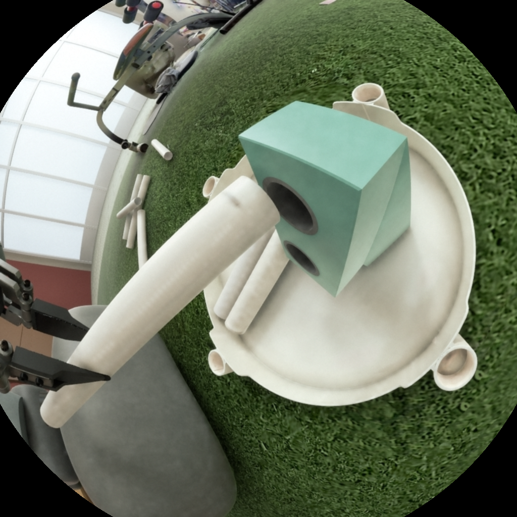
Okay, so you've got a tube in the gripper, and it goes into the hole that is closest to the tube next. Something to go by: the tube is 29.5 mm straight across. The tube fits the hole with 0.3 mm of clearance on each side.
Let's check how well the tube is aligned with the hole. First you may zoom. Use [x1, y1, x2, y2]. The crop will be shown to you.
[60, 80, 340, 360]
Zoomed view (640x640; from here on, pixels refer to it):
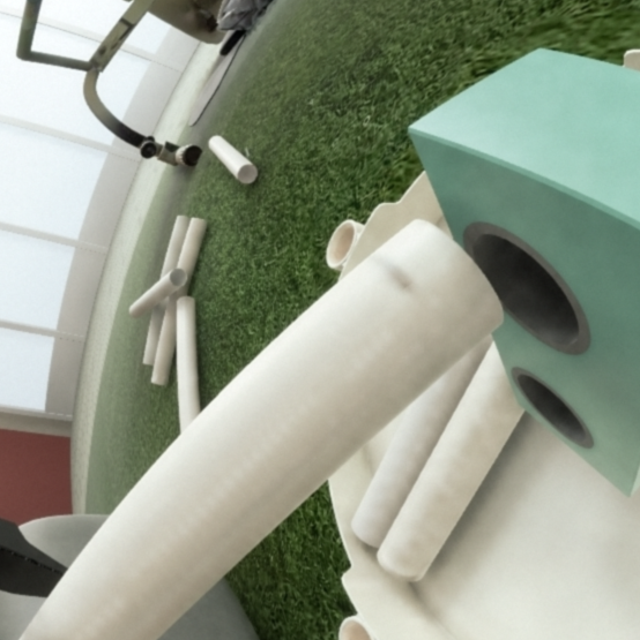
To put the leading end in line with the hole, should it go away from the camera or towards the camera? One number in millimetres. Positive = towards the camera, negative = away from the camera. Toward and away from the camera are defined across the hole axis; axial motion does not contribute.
+5.5
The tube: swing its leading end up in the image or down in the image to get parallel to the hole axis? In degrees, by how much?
2° up
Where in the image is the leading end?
[457, 272]
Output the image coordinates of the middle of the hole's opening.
[523, 291]
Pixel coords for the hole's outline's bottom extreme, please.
[569, 344]
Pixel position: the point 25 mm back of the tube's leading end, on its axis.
[369, 347]
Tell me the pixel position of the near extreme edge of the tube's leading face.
[469, 255]
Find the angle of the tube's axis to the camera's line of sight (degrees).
75
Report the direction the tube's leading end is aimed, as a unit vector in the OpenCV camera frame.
[0.74, -0.67, 0.06]
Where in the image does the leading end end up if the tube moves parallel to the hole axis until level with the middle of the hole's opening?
[477, 254]
